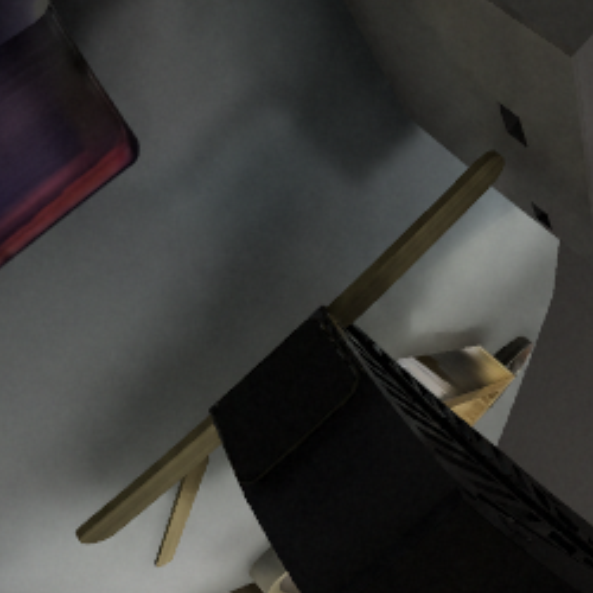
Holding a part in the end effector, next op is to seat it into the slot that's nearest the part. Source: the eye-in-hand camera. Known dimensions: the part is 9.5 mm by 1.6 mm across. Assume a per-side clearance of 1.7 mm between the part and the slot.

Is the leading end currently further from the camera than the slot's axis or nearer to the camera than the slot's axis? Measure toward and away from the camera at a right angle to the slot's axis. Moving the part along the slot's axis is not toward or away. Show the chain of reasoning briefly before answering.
Leading end at (500, 156), slot at (513, 125)
Gap along the axis ≈ 4.4 mm
Pushed straight in, it lands at (517, 138)
Its miss has a component of 6.9 px further from the camera
Scale that way ≈ 1.31 px/mm
Offset = 6.9 / 1.31 = 5.3 mm
Final answer: Further
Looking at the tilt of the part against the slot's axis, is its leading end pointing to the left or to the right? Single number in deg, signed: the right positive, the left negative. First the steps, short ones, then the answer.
Leading end at (500, 156)
50 mm back along its center line: (301, 352)
If it were straight, that would be at (302, 354)
The difference has a component of 2.5 px to the left
At about 5.89 px/mm, that's 2.5 / 5.89 = 0.4 mm
Its back end leans asin(0.4 / 50) = 0° that way
Final answer: 0
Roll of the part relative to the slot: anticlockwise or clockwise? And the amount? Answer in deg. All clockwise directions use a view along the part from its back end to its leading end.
Anticlockwise, 1 degree
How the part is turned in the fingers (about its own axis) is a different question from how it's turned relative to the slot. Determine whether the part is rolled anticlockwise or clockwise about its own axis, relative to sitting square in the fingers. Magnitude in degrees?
Anticlockwise, 1 degree
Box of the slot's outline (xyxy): [496, 100, 528, 148]
